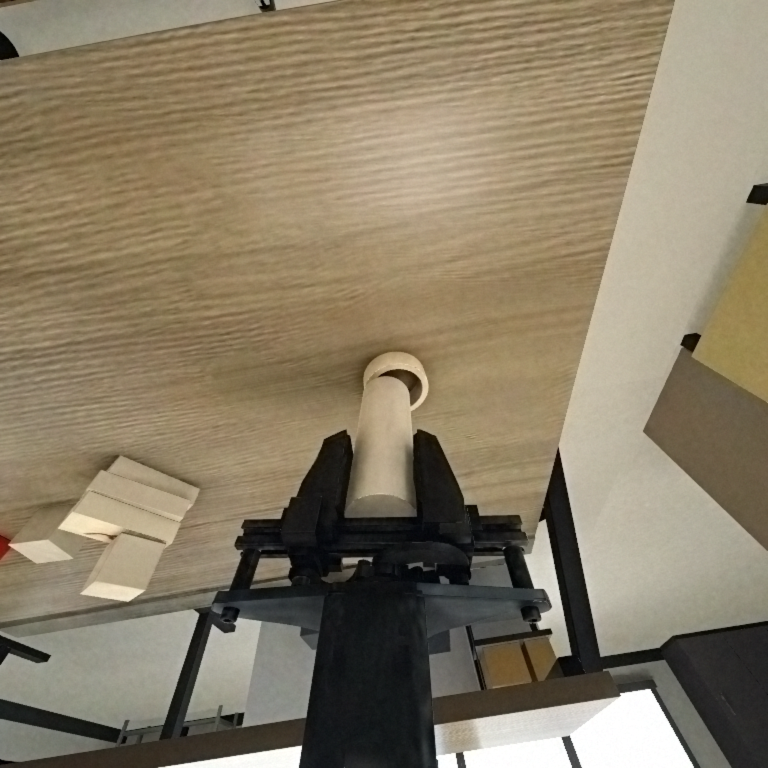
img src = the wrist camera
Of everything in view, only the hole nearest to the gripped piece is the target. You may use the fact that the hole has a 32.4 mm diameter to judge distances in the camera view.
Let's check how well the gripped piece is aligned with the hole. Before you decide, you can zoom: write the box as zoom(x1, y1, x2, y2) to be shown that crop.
zoom(290, 320, 520, 550)
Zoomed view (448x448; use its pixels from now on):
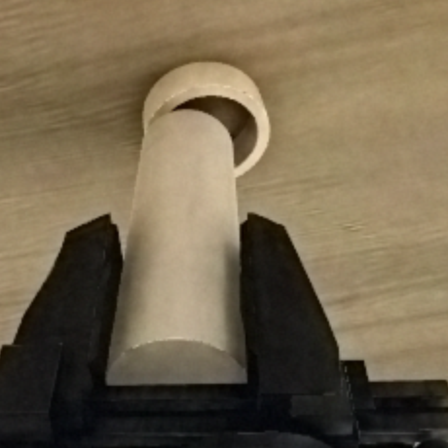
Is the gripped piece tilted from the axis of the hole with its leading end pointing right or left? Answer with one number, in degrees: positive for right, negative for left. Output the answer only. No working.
+6
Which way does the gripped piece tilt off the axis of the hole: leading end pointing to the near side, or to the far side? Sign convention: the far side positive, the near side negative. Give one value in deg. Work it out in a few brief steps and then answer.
If it were straight, the gripped piece would be seen about 39° from end-on
It's seen about 32° from end-on
Its tail end leans 39 - 32 = 7° to the near side, so its leading end points to the far side
So: +7
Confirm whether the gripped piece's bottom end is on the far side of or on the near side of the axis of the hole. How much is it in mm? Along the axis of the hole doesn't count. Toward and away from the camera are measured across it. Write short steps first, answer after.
Leading end at (187, 149), hole at (207, 138)
Gap along the axis ≈ 3.0 mm
Pushed straight in, it lands at (186, 143)
Its miss has a component of 1.3 px to the far side
Scale that way ≈ 2.43 px/mm
Offset = 1.3 / 2.43 = 0.5 mm
So: 0.5 mm to the far side
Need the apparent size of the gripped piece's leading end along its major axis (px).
91
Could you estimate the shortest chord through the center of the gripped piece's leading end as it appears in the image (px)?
77
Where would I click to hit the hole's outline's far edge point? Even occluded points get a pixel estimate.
(213, 176)
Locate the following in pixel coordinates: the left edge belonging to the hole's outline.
(157, 147)
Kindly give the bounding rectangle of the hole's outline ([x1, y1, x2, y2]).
[157, 96, 256, 176]
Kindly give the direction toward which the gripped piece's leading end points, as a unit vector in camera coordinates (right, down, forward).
[0.03, -0.49, 0.87]
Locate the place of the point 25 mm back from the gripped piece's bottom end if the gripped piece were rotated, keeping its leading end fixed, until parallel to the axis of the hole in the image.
(195, 202)
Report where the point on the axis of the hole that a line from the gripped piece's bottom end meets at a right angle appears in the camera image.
(208, 144)
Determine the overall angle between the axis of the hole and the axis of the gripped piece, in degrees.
9
